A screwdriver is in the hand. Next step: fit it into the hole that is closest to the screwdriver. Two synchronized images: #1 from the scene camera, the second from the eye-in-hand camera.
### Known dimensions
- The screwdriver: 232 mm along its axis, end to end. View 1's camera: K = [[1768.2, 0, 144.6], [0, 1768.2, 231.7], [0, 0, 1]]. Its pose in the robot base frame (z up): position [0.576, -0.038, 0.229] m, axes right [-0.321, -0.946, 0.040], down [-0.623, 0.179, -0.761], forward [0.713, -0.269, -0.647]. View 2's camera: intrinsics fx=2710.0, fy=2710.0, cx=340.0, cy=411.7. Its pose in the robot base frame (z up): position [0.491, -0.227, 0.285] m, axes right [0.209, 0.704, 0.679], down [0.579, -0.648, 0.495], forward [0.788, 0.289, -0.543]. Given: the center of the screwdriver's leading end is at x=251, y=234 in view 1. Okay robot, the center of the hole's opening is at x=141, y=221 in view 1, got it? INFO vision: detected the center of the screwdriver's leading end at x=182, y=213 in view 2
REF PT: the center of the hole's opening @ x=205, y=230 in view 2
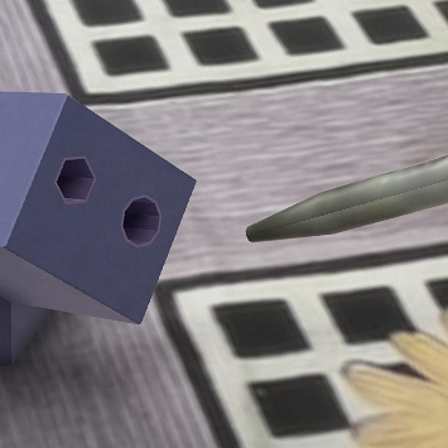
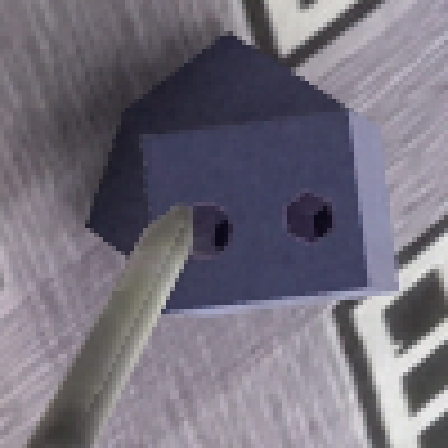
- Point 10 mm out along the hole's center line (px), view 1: x=184, y=225
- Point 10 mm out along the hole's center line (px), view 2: x=191, y=228
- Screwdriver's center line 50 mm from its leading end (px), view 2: x=126, y=321
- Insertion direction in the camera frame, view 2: [0.14, -0.03, 0.99]
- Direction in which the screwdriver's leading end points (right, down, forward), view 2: [0.07, -0.32, 0.95]
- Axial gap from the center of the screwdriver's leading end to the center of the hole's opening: 27.1 mm
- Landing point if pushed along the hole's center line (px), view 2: x=220, y=221
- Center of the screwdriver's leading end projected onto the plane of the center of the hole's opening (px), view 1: x=129, y=220
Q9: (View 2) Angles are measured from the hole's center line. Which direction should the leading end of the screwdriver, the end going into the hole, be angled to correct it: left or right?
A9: right
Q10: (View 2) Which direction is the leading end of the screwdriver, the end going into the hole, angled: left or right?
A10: left
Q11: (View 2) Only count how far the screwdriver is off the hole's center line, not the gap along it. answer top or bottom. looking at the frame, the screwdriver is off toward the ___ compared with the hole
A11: top
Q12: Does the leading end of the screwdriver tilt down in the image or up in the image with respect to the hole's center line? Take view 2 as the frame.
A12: Up
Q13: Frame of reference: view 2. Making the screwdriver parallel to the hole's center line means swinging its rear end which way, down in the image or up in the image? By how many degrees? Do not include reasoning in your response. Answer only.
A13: Up, 17 degrees
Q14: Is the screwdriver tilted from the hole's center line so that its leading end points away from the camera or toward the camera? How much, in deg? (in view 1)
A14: Toward, 4 degrees
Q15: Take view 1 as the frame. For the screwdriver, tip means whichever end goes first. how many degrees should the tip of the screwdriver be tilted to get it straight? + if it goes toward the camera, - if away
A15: -4°
